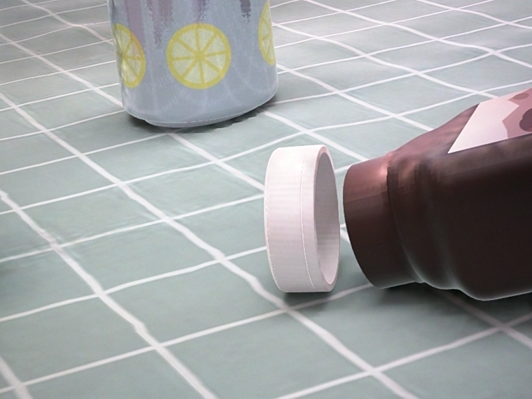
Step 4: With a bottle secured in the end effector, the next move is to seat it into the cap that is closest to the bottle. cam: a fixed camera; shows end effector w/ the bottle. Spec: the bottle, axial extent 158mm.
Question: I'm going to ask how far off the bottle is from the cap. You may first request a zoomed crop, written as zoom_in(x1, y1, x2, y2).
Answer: zoom_in(212, 60, 532, 380)
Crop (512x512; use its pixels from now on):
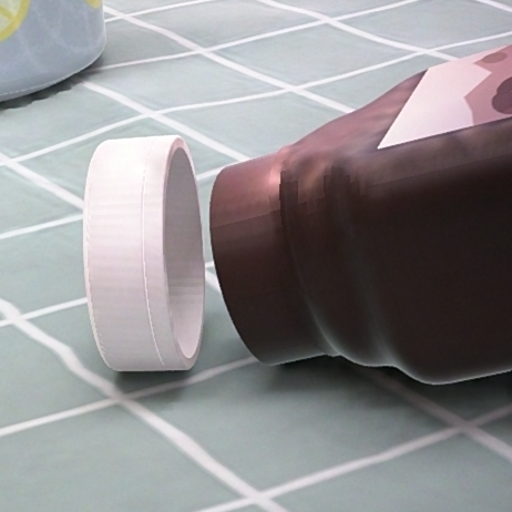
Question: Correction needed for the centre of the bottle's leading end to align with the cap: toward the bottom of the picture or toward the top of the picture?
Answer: Up
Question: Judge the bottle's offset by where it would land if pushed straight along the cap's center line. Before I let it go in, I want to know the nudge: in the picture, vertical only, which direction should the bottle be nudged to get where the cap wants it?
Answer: Up
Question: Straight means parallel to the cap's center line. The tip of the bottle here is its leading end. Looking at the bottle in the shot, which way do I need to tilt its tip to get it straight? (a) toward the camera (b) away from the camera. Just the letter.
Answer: a
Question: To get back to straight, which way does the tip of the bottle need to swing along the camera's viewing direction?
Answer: Toward the camera
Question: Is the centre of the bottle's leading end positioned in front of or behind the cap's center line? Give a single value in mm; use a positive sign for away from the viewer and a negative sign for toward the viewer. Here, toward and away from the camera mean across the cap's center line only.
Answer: 1.6
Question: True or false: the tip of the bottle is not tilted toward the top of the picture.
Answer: True
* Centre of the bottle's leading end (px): (252, 264)
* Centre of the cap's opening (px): (184, 252)
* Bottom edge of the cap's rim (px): (188, 358)
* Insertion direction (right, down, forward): [-0.97, 0.04, 0.22]
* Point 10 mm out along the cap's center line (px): (241, 250)
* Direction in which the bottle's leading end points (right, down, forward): [-0.88, 0.22, 0.42]
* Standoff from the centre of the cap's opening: 11.6 mm
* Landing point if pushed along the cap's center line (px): (186, 267)
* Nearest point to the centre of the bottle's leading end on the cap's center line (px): (250, 249)
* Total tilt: 16°
